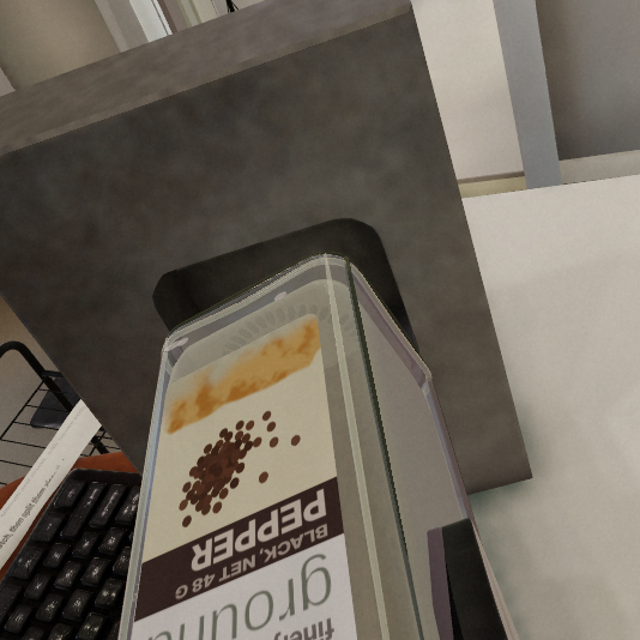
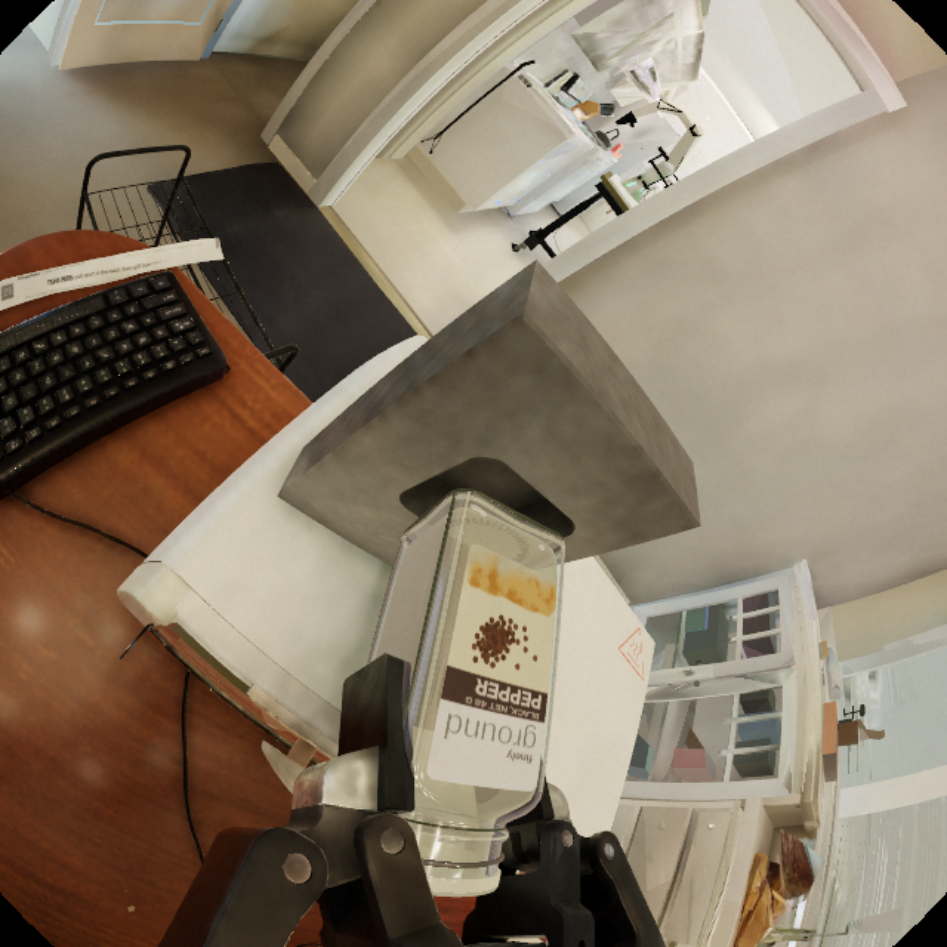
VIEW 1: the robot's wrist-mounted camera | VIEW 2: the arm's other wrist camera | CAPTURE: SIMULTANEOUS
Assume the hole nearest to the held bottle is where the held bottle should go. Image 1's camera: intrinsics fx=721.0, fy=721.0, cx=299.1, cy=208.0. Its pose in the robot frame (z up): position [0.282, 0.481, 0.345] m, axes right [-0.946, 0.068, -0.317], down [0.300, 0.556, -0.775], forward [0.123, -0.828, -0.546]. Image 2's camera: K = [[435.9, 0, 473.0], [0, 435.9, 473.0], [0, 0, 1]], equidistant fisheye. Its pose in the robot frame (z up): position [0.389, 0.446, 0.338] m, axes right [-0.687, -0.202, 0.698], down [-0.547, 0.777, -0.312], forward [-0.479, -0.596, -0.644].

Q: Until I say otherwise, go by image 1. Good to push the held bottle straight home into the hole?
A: No. Swing the held bottle's back end 3° to the far side, pivoting on its leading end. Twist it 12° clockwise, as seen from its back end. Then slide it straight in.

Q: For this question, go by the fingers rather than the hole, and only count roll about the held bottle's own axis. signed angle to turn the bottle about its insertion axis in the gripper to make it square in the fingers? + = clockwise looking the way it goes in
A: +9°

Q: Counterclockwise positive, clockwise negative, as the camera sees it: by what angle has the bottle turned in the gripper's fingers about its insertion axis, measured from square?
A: 9°
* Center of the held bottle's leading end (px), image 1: (299, 355)
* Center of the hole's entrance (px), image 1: (292, 329)
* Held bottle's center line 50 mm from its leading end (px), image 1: (319, 597)
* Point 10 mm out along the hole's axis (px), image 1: (295, 364)
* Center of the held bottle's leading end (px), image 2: (482, 535)
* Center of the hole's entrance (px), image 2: (485, 515)
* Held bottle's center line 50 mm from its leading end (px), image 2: (455, 687)
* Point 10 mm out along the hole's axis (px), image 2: (479, 540)
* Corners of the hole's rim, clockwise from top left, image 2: (390, 497), (488, 449), (584, 531), (483, 559)
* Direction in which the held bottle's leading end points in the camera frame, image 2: [0.16, -0.76, 0.63]
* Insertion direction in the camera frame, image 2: [0.20, -0.78, 0.60]
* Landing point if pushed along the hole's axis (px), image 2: (486, 516)
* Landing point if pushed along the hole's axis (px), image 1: (296, 329)

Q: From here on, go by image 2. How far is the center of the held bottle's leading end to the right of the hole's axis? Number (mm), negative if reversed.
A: +0.4

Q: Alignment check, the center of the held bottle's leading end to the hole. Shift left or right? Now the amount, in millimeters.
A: Left, 0.4 mm

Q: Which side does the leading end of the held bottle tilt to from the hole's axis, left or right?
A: Left
